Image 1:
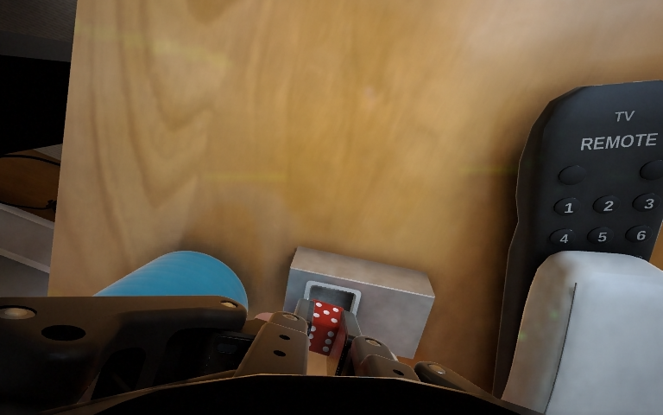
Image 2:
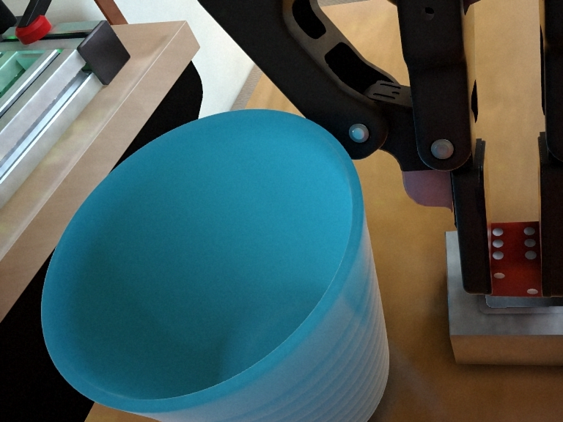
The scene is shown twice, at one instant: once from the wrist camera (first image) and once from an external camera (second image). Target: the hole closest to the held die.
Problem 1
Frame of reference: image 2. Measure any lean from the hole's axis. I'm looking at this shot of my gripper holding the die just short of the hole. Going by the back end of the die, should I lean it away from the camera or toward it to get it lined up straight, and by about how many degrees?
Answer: Toward the camera, 3°

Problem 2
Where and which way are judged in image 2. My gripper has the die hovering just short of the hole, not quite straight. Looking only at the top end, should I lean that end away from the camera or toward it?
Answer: Toward the camera.

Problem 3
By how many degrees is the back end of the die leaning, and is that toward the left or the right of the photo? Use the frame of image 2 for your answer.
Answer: 2°, toward the left.

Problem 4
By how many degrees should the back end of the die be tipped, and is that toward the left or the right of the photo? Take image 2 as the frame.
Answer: 2°, toward the right.

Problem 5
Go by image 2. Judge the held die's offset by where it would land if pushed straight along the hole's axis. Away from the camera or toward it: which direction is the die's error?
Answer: Toward the camera.

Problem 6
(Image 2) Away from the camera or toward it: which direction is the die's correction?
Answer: Away from the camera.

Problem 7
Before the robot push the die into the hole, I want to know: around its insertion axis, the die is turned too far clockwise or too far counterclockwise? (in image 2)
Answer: Too far clockwise

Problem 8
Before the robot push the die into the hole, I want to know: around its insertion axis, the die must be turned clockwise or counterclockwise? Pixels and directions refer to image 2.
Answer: Counterclockwise

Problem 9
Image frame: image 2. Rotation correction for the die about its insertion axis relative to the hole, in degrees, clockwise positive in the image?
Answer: -5

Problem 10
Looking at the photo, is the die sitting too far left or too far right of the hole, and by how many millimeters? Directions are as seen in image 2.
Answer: Too far left, 2 mm
